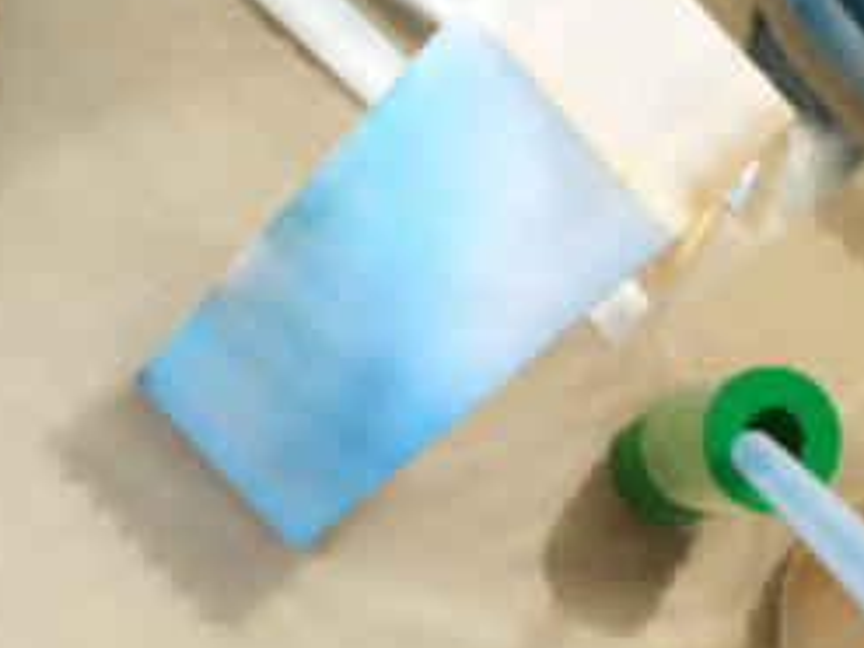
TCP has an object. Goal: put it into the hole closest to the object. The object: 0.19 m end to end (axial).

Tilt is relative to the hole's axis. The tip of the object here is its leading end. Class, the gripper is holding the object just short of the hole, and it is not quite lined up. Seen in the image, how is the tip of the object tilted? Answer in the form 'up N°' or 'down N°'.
up 9°
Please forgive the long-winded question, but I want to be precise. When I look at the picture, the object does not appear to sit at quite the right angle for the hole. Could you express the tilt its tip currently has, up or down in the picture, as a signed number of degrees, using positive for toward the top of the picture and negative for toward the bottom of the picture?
+9°
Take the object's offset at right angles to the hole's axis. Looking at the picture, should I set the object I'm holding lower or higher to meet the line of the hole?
higher
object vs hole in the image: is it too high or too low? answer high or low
low
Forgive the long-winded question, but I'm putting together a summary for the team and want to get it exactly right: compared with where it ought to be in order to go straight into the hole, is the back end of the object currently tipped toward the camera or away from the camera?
Toward
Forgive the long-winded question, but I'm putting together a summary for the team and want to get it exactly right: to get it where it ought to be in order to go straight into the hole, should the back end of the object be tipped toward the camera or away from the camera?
Away
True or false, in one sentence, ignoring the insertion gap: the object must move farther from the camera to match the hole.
True, it must move farther from the camera.
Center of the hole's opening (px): (773, 439)
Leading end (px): (752, 453)
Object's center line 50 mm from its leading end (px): (804, 504)
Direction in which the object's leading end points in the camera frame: [-0.17, -0.02, 0.98]
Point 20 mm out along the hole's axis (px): (812, 436)
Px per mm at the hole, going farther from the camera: 5.3
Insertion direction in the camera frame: [-0.33, 0.13, 0.93]
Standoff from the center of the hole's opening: 4.8 mm
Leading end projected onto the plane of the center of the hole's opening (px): (744, 453)
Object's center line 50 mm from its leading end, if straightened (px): (858, 447)
